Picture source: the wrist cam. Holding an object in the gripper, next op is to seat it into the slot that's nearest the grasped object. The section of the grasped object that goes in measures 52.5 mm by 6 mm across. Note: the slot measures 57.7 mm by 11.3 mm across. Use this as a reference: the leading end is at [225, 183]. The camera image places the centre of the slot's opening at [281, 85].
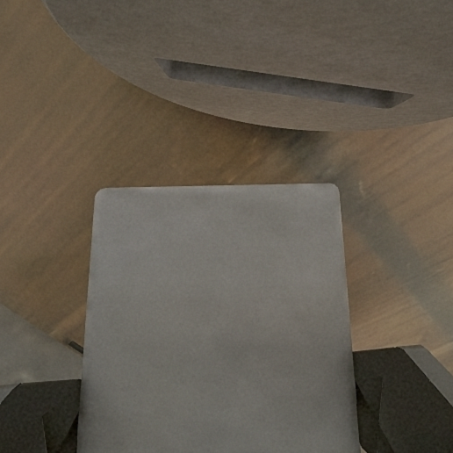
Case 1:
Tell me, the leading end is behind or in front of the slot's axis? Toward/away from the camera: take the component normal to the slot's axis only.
In front
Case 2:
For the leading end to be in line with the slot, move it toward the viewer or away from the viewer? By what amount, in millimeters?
Away, 2.9 mm
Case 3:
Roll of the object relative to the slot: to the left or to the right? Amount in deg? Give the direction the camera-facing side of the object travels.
Right, 6°
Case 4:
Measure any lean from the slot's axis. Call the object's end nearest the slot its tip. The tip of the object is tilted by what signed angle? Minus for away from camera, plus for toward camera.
-5°
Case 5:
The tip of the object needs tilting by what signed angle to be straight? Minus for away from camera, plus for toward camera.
+5°
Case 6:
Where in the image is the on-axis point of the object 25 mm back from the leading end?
[224, 301]
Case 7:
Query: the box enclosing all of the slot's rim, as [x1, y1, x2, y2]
[152, 57, 417, 109]
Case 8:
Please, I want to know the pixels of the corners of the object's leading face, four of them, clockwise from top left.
[98, 181], [339, 182], [328, 184], [111, 183]
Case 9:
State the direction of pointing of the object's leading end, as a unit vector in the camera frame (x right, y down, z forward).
[-0.01, -0.99, 0.12]
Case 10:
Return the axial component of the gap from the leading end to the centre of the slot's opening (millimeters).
24.7 mm
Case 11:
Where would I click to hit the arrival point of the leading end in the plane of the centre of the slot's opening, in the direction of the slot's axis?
[240, 74]
